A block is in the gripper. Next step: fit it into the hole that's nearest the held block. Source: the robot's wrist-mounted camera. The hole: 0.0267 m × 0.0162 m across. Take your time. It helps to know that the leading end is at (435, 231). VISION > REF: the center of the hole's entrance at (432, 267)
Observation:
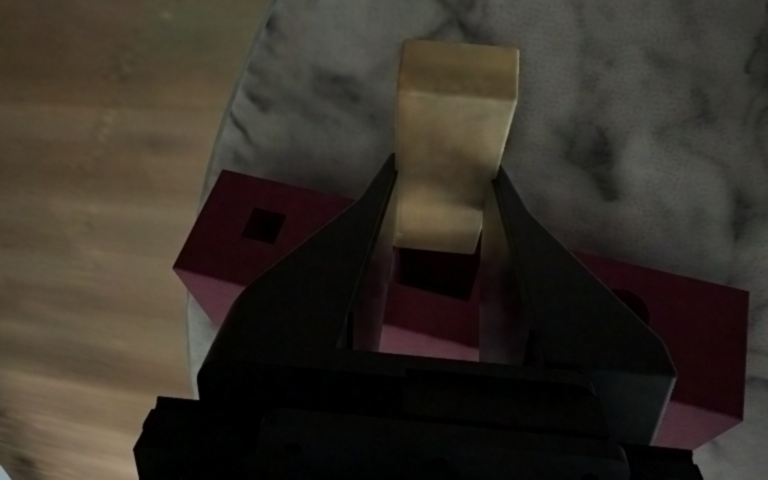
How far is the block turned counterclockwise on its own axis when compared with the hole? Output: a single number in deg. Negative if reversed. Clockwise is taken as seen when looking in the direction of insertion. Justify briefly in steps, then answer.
Across its leading end, its midline runs from (395, 227) to (475, 235)
Matched to the hole, that would run from (397, 220) to (474, 241)
So it's rolled about 10° counterclockwise
Answer: 10
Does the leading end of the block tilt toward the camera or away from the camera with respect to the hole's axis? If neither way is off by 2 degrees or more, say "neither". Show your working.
Leading end at (435, 231)
50 mm back along its center line: (448, 138)
If it were straight, that would be at (438, 128)
The difference has a component of 9.7 px toward the camera
At about 3.31 px/mm, that's 9.7 / 3.31 = 2.9 mm
Its back end leans asin(2.9 / 50) = 3° that way, so its leading end points away from the camera
Answer: away
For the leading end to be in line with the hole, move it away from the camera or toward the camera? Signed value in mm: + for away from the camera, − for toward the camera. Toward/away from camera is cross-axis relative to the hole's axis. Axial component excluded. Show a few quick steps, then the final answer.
Leading end at (435, 231), hole at (432, 267)
Gap along the axis ≈ 5.1 mm
Pushed straight in, it lands at (435, 239)
Its miss has a component of 28.4 px away from the camera
Scale that way ≈ 2.84 px/mm
Offset = 28.4 / 2.84 = 10.0 mm
Answer: -10.0
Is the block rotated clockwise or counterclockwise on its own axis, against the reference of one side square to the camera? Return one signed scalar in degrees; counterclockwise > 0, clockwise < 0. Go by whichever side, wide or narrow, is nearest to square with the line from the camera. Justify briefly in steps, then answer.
Across its leading end, its midline runs from (395, 227) to (475, 235)
Square to the camera, that would run from (396, 225) to (475, 236)
So it's rolled about 3° counterclockwise
Answer: 3
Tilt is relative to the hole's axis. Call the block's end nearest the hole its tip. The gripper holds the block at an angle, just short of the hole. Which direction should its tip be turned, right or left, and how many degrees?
Right, 3 degrees
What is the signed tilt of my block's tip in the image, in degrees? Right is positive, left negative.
-3°
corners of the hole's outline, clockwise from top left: (398, 235), (481, 255), (469, 301), (383, 279)
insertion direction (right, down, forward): [0.06, 0.49, 0.87]
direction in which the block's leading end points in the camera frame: [0.01, 0.43, 0.90]
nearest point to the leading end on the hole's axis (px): (433, 259)
